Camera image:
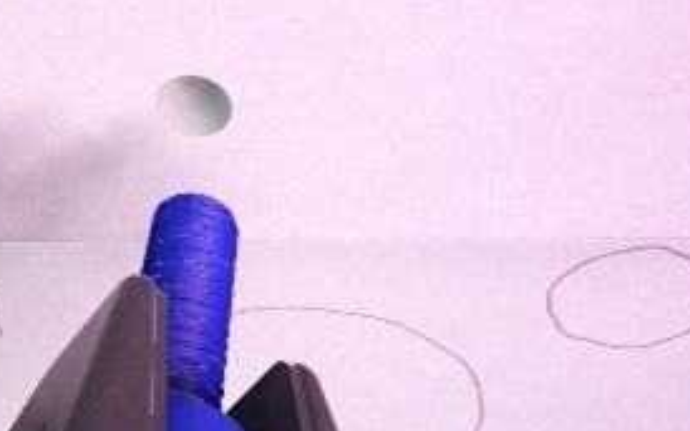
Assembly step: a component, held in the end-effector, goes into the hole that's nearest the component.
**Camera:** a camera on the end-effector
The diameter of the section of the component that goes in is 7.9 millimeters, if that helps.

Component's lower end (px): [195, 224]
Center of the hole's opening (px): [192, 108]
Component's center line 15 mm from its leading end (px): [172, 371]
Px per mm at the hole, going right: 8.7
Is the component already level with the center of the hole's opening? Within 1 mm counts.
No
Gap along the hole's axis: 21 mm
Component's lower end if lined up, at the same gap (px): [165, 240]
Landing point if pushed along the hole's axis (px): [217, 91]
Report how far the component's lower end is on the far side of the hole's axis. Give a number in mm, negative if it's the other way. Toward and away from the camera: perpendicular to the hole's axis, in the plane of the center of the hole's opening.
-3
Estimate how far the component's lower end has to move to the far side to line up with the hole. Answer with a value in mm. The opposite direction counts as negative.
3
